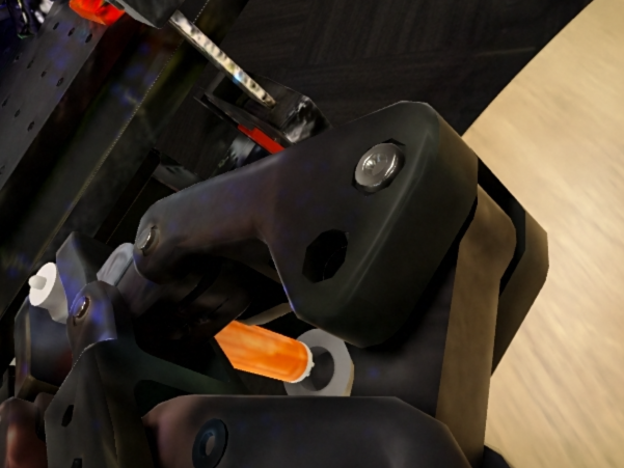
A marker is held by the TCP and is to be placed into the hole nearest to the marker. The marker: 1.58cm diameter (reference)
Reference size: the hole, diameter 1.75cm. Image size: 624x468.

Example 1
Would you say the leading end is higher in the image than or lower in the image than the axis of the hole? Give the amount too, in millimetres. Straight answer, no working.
higher, 0.1 mm
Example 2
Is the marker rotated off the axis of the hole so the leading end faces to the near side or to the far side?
near side
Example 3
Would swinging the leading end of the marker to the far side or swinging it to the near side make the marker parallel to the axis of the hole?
far side
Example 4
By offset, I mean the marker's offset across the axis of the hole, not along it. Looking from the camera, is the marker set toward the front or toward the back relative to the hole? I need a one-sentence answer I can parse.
It is set toward the back.
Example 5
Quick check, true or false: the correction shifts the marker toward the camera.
True
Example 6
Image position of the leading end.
[302, 364]
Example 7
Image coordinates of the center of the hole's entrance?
[315, 368]
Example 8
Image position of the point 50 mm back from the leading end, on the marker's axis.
[214, 336]
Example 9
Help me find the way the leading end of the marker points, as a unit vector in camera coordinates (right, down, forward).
[0.58, 0.37, 0.73]
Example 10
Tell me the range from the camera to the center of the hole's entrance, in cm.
20.5 cm
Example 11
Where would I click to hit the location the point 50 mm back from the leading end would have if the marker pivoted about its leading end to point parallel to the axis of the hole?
[217, 337]
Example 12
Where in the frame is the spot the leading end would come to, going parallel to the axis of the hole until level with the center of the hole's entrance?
[304, 364]
